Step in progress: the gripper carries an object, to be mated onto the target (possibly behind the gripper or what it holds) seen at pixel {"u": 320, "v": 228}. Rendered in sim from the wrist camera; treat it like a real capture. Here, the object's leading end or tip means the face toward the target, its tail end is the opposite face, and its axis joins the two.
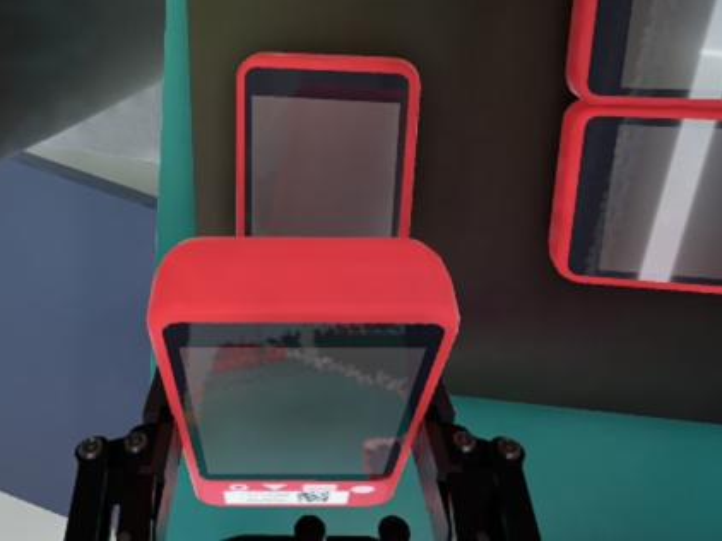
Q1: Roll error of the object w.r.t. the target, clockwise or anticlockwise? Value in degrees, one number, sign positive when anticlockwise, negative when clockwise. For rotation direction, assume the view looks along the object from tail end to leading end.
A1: -2
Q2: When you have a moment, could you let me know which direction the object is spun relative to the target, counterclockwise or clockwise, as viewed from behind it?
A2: Clockwise
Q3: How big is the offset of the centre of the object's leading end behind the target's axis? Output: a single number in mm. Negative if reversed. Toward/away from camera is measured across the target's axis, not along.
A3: 14.7
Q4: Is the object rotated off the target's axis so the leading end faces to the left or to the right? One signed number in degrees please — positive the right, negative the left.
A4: -15
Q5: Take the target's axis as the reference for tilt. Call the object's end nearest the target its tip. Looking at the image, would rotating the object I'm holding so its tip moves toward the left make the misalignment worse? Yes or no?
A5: Yes
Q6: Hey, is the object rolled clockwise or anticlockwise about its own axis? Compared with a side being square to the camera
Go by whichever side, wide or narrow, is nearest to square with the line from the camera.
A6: clockwise
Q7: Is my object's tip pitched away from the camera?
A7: No.
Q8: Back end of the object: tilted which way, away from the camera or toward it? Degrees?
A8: Away from the camera, 27°
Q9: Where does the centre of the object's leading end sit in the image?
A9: (296, 357)
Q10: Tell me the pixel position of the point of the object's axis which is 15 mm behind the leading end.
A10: (297, 411)
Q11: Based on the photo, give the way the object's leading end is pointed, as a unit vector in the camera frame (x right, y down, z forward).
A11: [0.00, -0.69, 0.72]
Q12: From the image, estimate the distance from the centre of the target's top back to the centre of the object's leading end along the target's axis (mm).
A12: 54.3
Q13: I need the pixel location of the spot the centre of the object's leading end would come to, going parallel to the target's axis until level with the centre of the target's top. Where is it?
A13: (319, 267)
